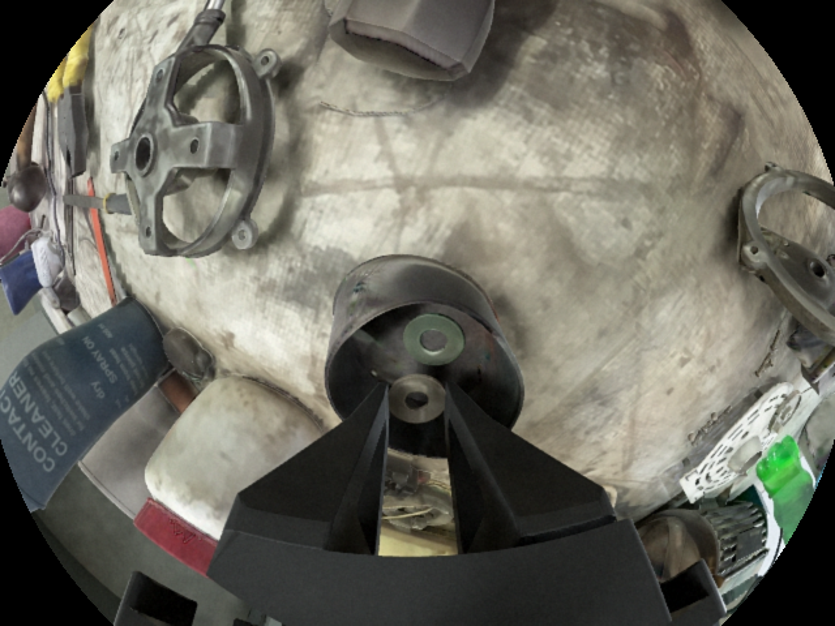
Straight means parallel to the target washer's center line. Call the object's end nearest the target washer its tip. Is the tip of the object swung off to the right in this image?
No.
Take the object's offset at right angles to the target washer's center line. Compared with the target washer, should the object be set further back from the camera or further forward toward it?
Further forward
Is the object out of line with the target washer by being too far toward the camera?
No
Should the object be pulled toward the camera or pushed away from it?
pulled
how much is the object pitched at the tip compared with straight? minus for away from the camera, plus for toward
-8.8°
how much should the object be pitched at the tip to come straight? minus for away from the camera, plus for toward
+8.8°
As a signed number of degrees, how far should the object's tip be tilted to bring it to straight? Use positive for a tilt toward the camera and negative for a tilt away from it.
+8.8°
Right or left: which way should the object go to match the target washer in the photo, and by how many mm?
Right, 2.4 mm
